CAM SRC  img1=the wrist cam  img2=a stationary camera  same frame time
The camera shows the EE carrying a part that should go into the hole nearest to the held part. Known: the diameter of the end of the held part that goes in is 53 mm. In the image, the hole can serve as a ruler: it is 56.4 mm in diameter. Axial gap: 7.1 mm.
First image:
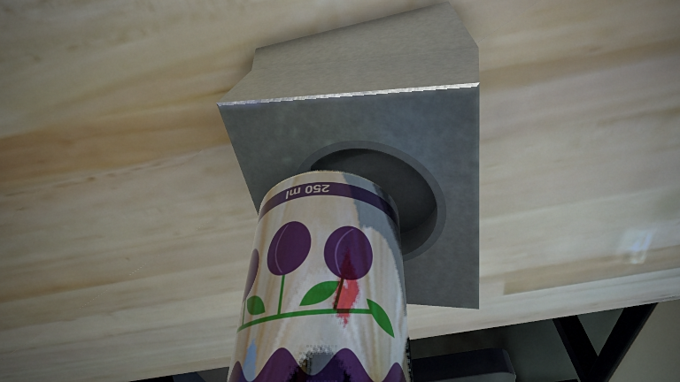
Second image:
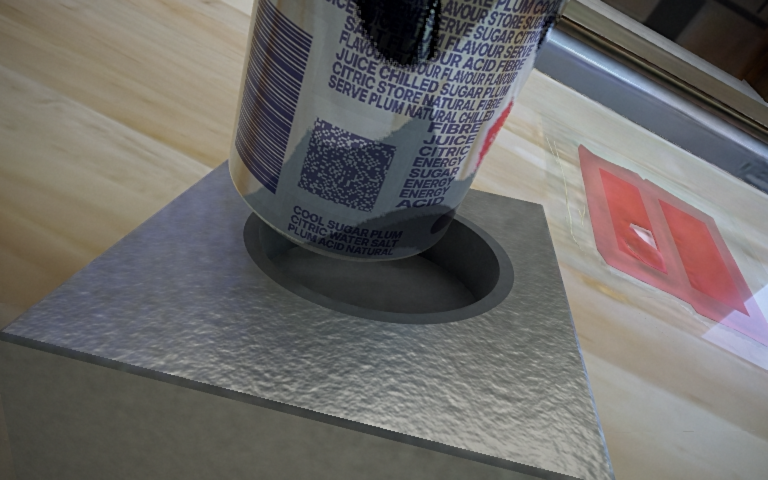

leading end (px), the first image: (329, 209)
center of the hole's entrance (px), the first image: (365, 208)
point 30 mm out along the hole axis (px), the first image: (349, 261)
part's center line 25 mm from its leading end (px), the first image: (326, 263)
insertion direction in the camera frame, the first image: [0.24, -0.59, 0.77]
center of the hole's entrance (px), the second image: (381, 241)
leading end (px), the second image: (339, 194)
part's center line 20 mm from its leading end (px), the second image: (363, 124)
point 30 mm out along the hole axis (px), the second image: (406, 117)
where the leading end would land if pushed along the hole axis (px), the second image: (335, 220)
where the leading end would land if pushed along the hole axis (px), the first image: (334, 198)

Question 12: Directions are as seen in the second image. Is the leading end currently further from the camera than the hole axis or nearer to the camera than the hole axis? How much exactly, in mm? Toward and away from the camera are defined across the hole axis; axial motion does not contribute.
6.8 mm further

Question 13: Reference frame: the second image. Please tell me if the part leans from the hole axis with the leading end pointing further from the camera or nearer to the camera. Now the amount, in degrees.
14° further

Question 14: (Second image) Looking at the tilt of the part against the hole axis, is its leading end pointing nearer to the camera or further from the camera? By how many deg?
14° further

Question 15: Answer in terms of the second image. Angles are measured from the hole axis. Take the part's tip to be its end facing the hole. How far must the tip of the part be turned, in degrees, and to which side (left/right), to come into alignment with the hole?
9 degrees, right

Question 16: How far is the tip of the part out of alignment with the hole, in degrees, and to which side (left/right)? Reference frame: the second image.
9 degrees, left
